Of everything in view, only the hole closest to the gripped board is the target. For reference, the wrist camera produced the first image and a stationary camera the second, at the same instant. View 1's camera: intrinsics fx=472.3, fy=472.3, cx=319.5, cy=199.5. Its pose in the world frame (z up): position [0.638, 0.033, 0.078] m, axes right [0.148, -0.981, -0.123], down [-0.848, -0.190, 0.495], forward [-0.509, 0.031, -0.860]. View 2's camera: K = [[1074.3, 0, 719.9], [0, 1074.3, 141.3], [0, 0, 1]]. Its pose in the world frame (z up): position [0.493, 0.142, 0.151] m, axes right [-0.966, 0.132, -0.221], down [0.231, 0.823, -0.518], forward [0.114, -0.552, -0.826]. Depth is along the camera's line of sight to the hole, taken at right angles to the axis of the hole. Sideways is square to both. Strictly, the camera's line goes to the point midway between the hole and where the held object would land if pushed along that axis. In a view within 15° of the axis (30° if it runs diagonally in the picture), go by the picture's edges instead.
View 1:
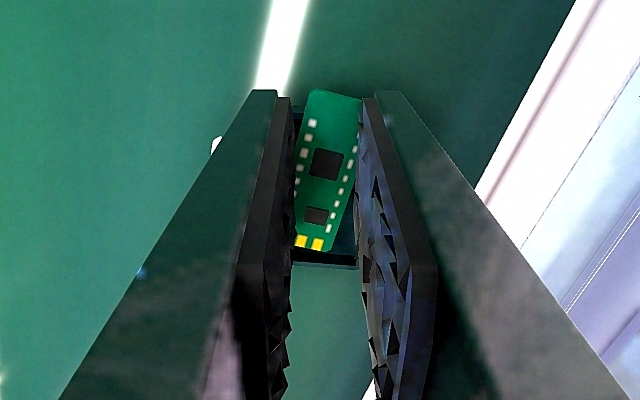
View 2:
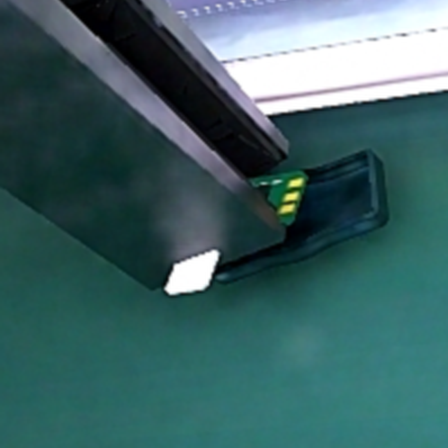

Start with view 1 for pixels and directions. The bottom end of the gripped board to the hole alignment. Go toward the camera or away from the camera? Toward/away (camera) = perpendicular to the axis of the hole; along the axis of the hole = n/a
Away
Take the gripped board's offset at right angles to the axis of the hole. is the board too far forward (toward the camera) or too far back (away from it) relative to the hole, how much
too far forward, 7.8 mm
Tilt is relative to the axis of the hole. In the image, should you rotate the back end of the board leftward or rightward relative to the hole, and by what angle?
Leftward, 7°
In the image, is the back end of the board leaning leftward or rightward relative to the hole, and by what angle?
Rightward, 7°
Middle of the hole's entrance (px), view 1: (325,198)
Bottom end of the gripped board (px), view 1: (321,175)
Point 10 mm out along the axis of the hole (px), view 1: (319,226)
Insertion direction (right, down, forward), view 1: [0.12, -0.49, 0.86]
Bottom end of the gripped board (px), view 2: (228,210)
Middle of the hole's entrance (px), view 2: (291,211)
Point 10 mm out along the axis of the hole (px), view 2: (259,184)
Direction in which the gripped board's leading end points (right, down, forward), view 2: [0.25, 0.62, 0.75]
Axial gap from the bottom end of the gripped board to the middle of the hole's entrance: 6.5 mm
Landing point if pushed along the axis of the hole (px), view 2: (250,227)
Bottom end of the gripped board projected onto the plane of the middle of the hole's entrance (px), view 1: (325,159)
